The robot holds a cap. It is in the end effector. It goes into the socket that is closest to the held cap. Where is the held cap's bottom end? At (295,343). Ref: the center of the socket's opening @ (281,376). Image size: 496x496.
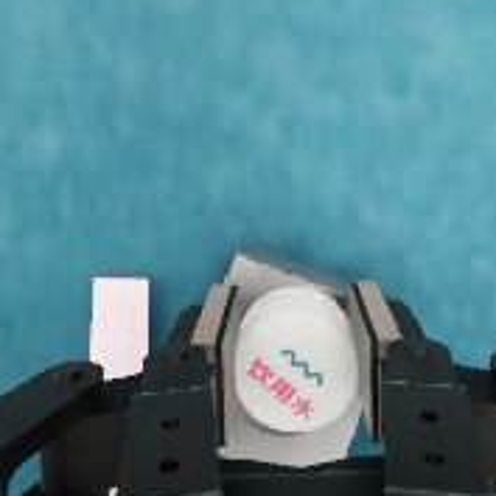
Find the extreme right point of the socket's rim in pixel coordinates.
(340,381)
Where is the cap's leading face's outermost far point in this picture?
(290,398)
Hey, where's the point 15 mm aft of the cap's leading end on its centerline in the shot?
(295,371)
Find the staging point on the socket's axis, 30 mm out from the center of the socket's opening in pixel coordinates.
(276,427)
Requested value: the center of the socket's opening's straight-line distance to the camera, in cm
17.4 cm
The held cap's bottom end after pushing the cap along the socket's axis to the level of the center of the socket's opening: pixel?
(295,338)
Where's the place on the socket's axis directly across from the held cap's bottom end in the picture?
(280,382)
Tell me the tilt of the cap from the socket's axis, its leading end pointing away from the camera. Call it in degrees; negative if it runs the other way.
-7
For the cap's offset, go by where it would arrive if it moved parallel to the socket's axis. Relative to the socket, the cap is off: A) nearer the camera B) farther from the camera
A
